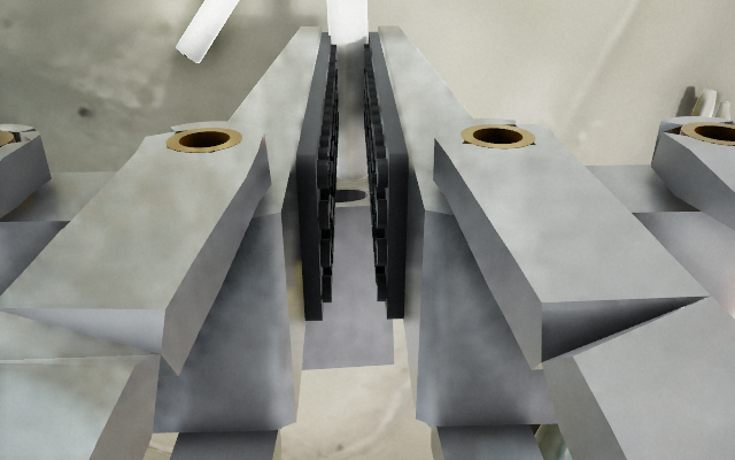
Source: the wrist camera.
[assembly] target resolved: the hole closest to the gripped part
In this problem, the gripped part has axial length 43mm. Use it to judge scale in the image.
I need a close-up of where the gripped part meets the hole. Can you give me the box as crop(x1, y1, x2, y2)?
crop(250, 30, 460, 240)
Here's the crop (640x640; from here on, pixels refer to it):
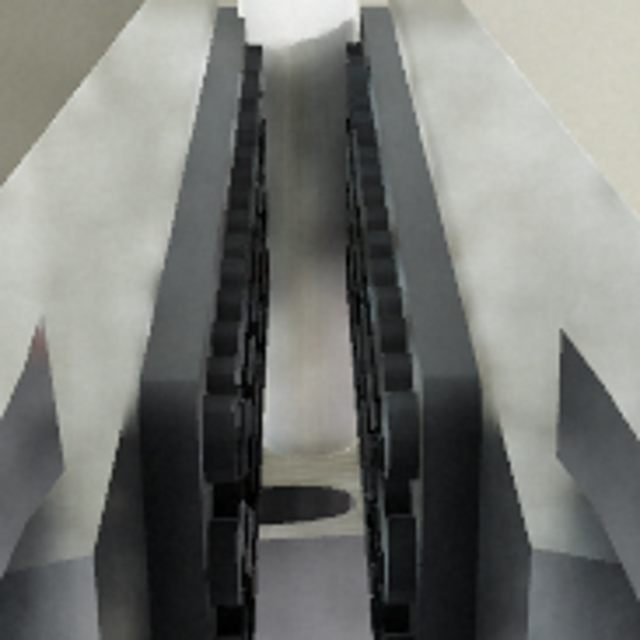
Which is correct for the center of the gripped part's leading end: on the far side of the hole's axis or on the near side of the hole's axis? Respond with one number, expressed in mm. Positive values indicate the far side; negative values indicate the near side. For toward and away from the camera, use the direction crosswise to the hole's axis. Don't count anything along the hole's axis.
7.2
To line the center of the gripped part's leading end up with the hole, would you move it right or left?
Left
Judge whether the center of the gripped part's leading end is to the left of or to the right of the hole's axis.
Right
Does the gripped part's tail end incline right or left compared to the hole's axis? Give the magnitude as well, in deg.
0 degrees
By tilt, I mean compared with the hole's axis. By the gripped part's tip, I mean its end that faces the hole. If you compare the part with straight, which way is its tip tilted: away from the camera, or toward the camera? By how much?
Away from the camera, 20 degrees
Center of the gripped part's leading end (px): (312, 439)
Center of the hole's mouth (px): (263, 505)
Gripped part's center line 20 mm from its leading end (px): (304, 194)
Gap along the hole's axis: 3.2 mm
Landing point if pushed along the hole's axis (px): (314, 480)
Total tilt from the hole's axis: 20 degrees
